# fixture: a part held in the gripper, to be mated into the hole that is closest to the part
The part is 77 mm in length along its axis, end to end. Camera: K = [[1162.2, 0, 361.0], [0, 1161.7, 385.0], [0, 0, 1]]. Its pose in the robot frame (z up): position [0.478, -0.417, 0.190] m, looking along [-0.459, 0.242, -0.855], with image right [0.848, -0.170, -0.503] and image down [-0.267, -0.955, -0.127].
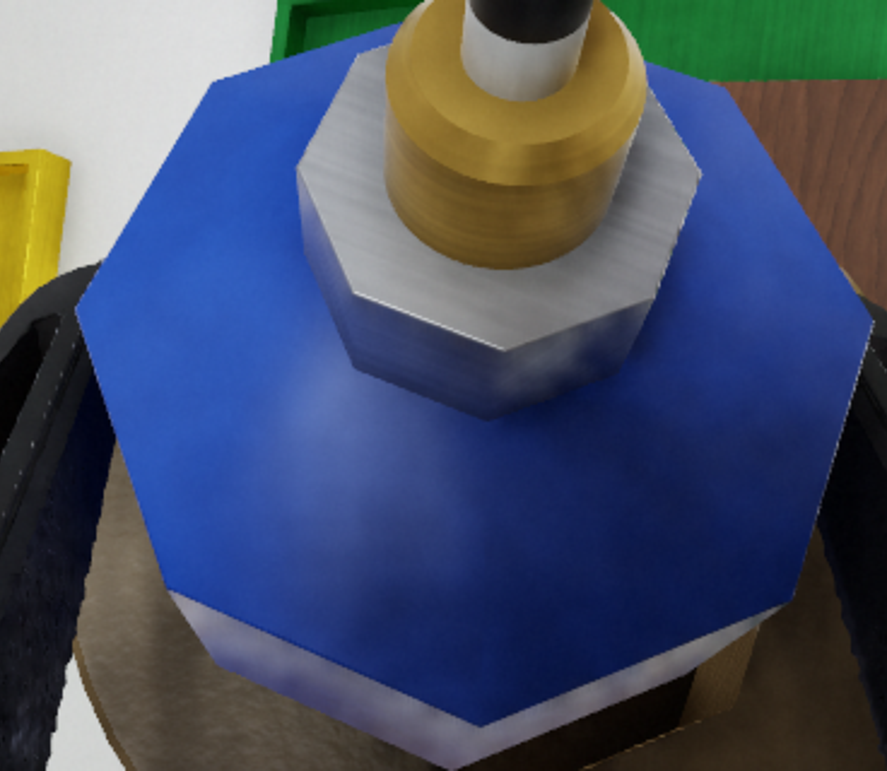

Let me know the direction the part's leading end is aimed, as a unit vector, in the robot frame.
[-0.52, -0.16, -0.84]
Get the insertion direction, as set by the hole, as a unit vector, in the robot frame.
[-0.52, -0.13, -0.84]
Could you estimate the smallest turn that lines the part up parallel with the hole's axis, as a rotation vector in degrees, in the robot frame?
[2, 0, -1]
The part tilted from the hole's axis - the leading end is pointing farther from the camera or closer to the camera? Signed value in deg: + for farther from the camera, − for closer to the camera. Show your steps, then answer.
If it were straight, the part would be seen about 19° from end-on
It's seen about 21° from end-on
Its rear end leans 21 - 19 = 2° farther from the camera, so its leading end points closer to the camera
Answer: -2
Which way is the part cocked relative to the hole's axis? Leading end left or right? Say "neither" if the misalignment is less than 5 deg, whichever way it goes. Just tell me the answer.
neither
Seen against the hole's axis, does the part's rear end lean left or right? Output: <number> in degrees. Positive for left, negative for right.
+1
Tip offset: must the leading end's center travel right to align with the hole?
yes
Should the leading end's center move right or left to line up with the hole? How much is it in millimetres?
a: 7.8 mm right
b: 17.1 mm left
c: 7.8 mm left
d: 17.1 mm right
a
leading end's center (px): [448, 451]
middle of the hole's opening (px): [506, 489]
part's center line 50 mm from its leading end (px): [490, 215]
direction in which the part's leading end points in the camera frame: [0.01, 0.40, 0.92]
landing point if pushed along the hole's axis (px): [442, 478]
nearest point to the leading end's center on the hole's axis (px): [517, 462]
